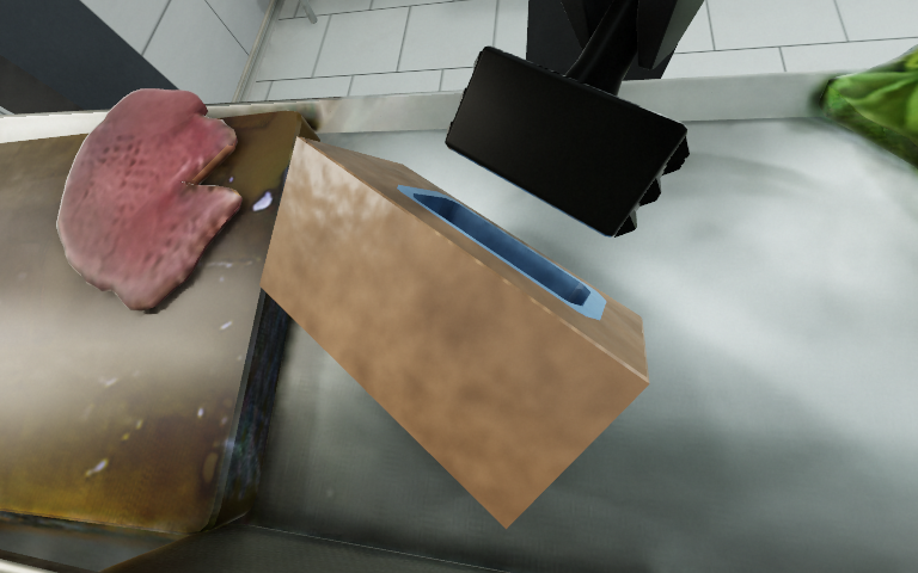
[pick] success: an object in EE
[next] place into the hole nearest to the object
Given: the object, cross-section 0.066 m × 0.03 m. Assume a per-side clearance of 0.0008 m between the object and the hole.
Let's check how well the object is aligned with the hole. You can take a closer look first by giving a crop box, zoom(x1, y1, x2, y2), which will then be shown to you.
zoom(250, 0, 790, 540)
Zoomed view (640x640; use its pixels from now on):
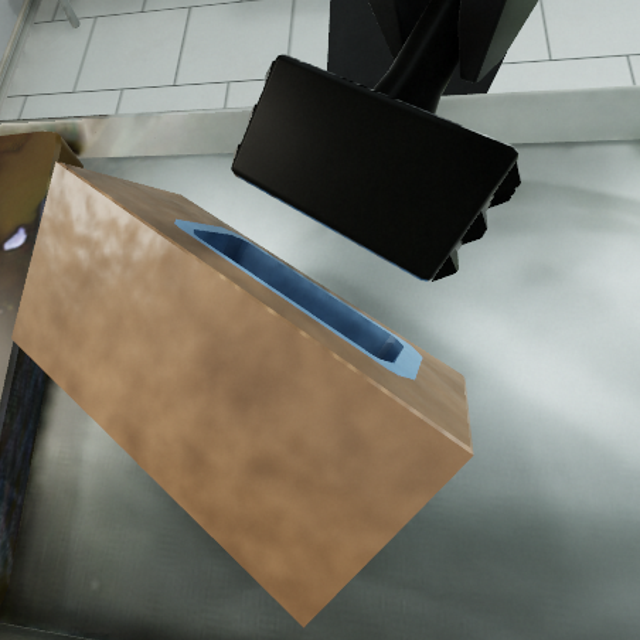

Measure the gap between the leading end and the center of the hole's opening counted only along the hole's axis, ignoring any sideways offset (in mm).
19.3 mm

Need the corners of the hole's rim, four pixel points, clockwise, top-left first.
(184, 227), (238, 235), (405, 344), (391, 367)

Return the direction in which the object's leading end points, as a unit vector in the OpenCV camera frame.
[-0.43, 0.81, 0.40]

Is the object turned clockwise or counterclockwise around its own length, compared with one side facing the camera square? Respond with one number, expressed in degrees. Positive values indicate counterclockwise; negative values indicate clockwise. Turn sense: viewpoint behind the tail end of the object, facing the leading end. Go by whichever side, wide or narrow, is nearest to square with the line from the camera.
-17.4

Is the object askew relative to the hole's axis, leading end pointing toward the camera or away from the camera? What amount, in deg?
Away, 0.8°

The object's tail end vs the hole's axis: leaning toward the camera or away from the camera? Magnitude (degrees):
Toward, 0.8°

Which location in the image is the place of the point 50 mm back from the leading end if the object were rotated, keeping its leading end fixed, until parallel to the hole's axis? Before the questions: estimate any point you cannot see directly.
(451, 25)

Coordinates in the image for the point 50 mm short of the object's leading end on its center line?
(448, 22)

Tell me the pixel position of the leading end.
(334, 227)

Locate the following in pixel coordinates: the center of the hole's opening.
(298, 287)

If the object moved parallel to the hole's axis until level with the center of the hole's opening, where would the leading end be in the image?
(299, 287)

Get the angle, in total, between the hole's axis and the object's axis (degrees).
1.4°
